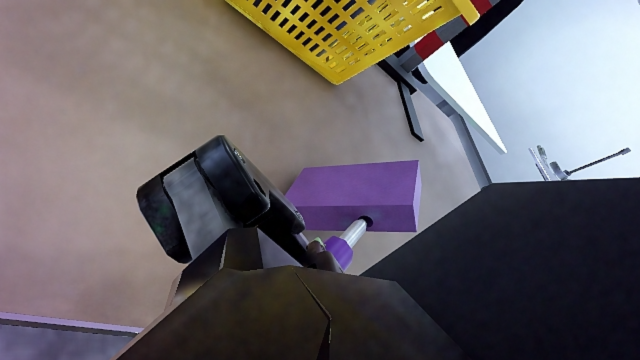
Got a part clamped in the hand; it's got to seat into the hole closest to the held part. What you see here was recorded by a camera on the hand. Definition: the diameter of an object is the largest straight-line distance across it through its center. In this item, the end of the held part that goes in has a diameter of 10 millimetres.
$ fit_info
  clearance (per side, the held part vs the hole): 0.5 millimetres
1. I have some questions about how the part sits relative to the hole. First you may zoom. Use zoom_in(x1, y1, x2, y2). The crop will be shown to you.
zoom_in(300, 200, 400, 300)
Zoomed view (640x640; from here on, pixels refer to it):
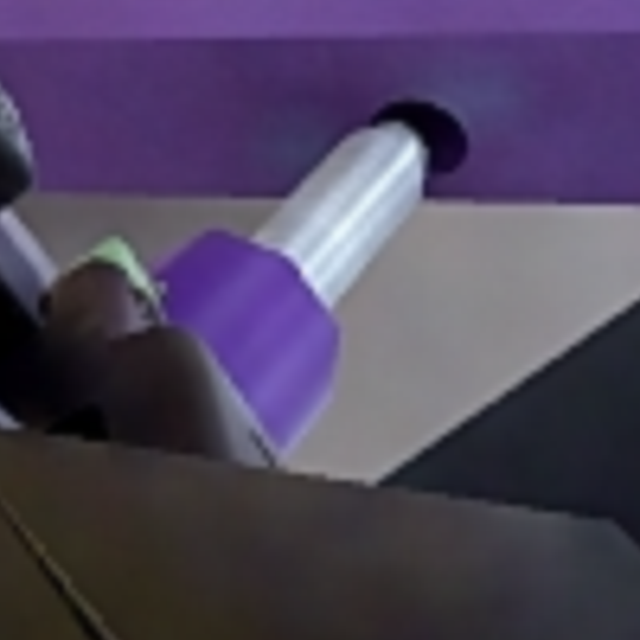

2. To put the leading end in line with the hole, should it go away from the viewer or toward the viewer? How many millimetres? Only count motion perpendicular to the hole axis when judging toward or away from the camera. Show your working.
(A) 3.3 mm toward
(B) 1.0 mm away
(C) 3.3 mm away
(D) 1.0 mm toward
Leading end at (400, 148), hole at (419, 138)
Gap along the axis ≈ 6.0 mm
Pushed straight in, it lands at (411, 113)
Its miss has a component of 22.1 px toward the viewer
Scale that way ≈ 6.75 px/mm
Offset = 22.1 / 6.75 = 3.3 mm
=> C

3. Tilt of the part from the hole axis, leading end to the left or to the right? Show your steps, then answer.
Leading end at (400, 148)
30 mm back along its center line: (275, 289)
If it were straight, that would be at (336, 350)
The difference has a component of 75.8 px to the left
At about 10.54 px/mm, that's 75.8 / 10.54 = 7.2 mm
Its back end leans asin(7.2 / 30) = 14° that way, so its leading end points to the right
=> right

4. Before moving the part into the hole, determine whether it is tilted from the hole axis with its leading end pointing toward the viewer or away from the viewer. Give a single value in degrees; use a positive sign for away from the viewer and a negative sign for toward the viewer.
8

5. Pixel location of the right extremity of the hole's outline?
(467, 154)

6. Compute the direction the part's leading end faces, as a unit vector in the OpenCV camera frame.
[0.51, -0.34, 0.79]

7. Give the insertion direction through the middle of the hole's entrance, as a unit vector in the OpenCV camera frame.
[0.31, -0.54, 0.78]
